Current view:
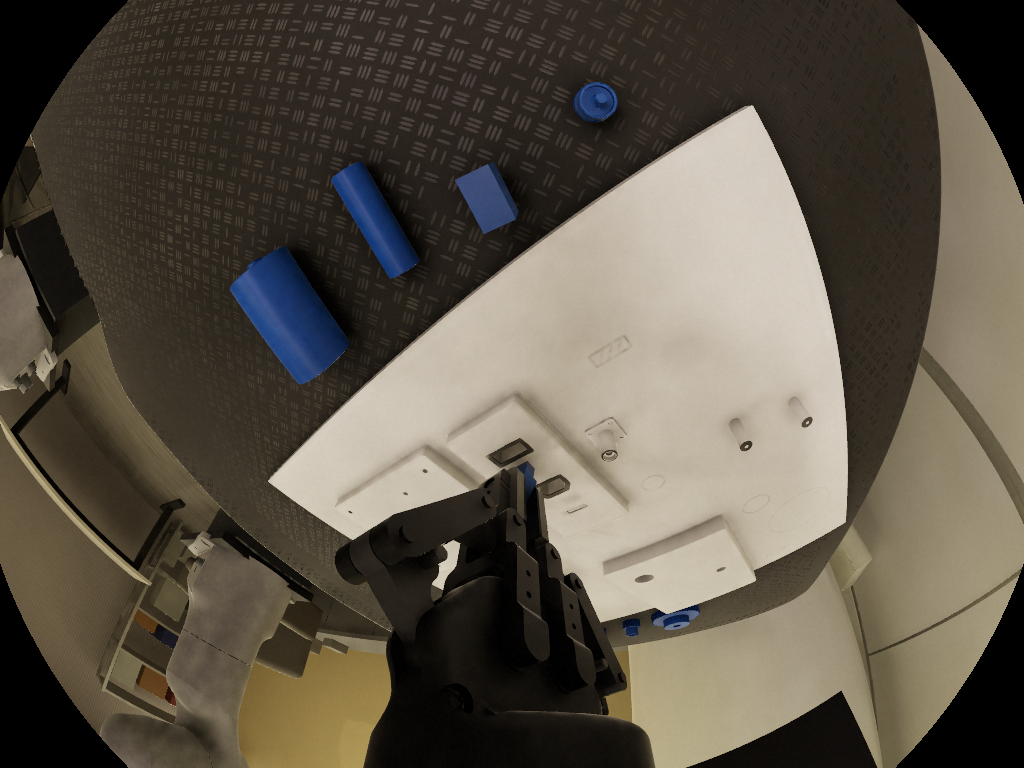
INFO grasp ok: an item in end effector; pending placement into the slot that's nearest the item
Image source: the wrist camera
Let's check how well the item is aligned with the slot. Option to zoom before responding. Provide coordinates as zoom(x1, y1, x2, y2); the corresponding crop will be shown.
zoom(480, 410, 580, 510)
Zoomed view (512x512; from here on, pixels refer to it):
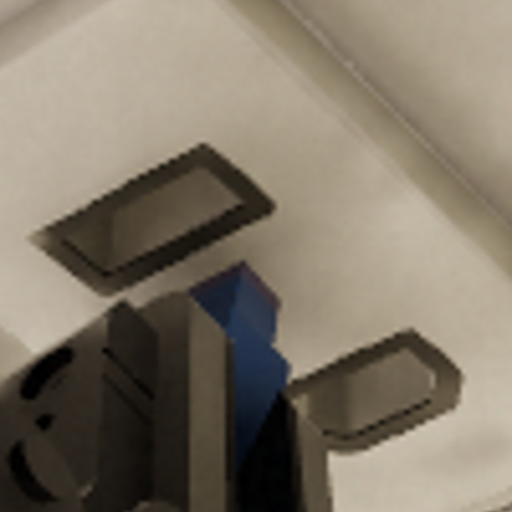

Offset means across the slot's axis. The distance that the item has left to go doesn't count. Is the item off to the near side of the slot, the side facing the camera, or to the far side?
far

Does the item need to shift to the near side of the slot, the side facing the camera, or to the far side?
near

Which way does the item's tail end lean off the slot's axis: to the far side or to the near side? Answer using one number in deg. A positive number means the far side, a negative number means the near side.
-8

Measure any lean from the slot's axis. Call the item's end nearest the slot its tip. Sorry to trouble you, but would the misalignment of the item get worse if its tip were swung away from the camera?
Yes

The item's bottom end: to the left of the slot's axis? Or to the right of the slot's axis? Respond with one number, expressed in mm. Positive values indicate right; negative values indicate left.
5.1
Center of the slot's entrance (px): (152, 223)
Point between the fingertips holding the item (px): (171, 448)
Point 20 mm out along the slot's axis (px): (137, 372)
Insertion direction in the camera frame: [0.07, -0.59, 0.81]
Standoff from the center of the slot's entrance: 4.2 mm
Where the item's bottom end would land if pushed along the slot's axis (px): (195, 286)
